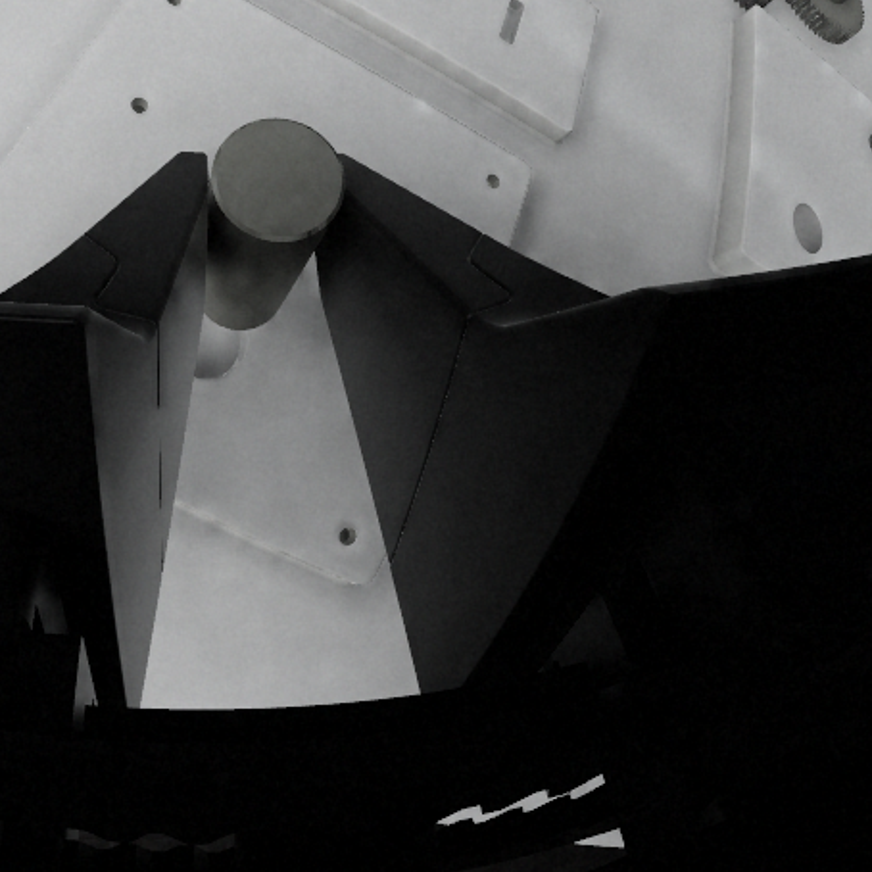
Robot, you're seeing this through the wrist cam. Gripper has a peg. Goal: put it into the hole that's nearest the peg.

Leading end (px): (239, 287)
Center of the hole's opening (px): (206, 337)
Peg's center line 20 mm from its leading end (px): (252, 253)
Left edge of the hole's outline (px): (163, 335)
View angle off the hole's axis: 13.6 degrees
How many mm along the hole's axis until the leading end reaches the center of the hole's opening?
Unclear from nearly end-on: roughly 8 to 24 mm. A look from the side would help.
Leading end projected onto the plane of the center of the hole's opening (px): (216, 308)
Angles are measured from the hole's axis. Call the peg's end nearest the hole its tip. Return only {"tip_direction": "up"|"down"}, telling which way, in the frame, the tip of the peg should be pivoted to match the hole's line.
{"tip_direction": "up"}
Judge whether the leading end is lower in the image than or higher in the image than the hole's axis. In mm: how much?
6.0 mm higher
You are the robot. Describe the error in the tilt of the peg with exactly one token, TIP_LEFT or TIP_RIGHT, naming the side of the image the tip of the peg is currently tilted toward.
TIP_RIGHT
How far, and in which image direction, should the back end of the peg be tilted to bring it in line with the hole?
7.4° to the right
